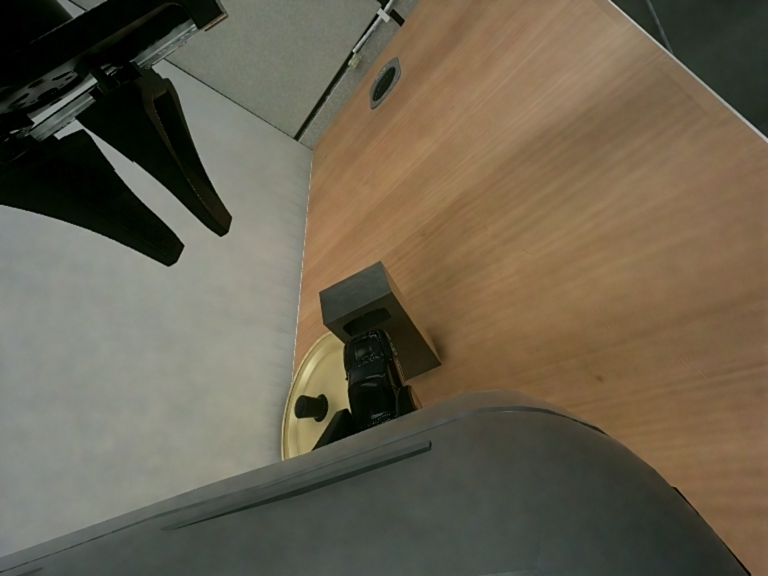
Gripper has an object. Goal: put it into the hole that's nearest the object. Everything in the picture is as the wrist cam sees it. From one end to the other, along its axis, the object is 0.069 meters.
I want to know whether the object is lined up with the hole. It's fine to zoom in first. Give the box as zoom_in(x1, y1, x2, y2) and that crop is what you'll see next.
zoom_in(260, 270, 460, 470)
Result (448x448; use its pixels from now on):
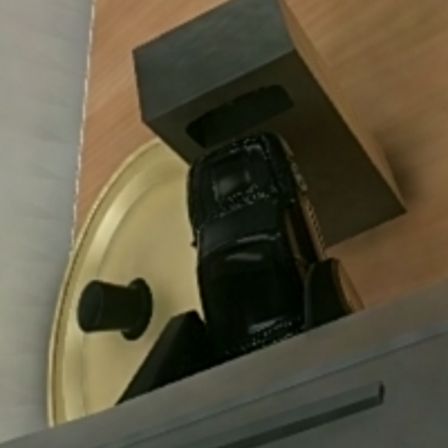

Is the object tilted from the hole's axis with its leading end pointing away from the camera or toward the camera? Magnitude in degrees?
8° toward

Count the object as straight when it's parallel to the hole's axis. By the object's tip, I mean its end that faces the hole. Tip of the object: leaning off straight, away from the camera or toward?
Toward

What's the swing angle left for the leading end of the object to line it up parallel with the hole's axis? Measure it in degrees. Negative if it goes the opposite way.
-1

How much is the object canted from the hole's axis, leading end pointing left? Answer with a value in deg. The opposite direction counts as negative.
1

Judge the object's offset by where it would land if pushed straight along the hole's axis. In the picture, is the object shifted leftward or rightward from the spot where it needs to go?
It's shifted leftward.
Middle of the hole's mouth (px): [238, 115]
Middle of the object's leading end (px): [232, 145]
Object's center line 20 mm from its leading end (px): [250, 217]
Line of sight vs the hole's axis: 51°
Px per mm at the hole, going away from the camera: 2.4
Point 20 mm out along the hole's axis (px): [254, 177]
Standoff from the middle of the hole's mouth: 8.9 mm
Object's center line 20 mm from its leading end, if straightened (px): [248, 211]
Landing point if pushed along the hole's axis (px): [226, 118]
